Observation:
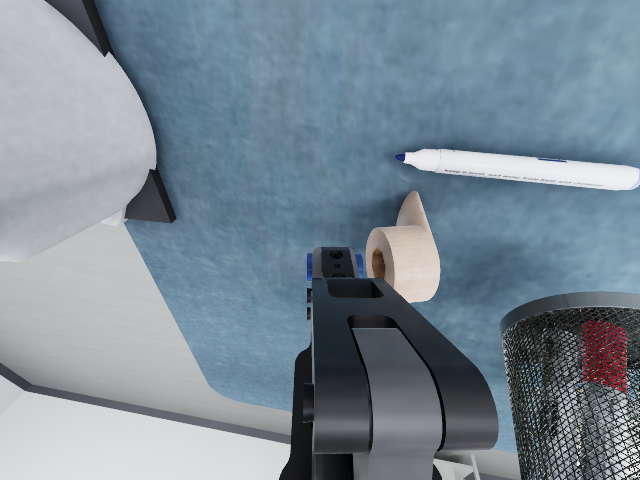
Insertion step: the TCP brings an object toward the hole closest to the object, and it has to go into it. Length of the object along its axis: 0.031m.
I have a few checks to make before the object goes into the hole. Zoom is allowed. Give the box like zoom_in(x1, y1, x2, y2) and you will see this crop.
zoom_in(270, 200, 410, 340)
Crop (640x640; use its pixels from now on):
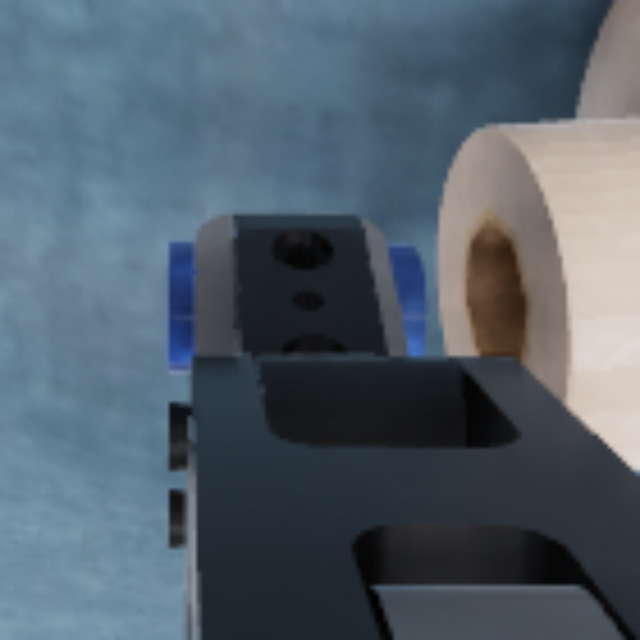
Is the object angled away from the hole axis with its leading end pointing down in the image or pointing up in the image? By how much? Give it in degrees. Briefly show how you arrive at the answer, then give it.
Leading end at (414, 306)
30 mm back along its center line: (176, 306)
If it were straight, that would be at (178, 324)
The difference has a component of 17.9 px up in the image
At about 8.13 px/mm, that's 17.9 / 8.13 = 2.2 mm
Its tail end leans asin(2.2 / 30) = 4° that way, so its leading end points down in the image
Final answer: 4 deg down
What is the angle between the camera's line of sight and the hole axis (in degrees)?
69
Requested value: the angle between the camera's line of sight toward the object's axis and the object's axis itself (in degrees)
78
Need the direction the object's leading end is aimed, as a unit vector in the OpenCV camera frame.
[1.00, 0.00, 0.05]
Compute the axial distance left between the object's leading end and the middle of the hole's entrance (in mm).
12.0
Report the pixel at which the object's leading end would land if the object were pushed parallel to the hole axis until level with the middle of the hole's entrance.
(504, 299)
